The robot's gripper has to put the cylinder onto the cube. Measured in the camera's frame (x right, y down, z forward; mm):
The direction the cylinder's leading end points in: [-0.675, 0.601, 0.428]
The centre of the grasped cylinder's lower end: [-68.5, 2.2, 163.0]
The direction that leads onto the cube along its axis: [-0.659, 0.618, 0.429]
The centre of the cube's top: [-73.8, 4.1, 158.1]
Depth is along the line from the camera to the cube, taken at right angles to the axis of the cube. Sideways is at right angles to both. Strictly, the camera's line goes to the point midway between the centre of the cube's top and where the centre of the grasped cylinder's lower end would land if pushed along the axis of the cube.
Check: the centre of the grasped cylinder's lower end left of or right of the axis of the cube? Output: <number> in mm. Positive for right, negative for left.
4.4
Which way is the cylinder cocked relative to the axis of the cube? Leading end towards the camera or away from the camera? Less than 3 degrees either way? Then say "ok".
ok
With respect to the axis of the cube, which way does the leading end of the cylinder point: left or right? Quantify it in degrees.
1 degree left
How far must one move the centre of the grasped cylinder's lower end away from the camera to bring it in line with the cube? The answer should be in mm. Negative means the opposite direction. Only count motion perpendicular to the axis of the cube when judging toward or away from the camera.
-5.4
